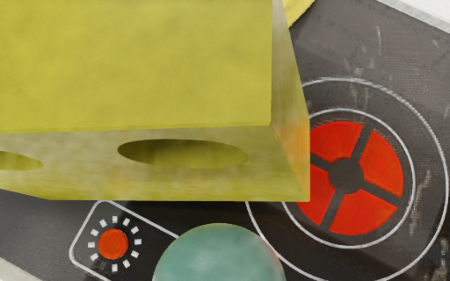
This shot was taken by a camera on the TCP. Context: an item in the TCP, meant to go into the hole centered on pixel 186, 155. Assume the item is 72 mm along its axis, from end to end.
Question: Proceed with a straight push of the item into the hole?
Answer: No. Shift the item 7.6 mm left and 19.0 mm to the far side. Then push it straight in.

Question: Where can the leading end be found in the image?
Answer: (221,223)

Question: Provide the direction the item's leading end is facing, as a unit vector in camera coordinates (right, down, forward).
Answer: [0.03, -0.97, 0.23]

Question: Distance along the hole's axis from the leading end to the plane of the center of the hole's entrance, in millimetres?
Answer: 16.0 mm

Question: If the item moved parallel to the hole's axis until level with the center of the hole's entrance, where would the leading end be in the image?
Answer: (225,135)
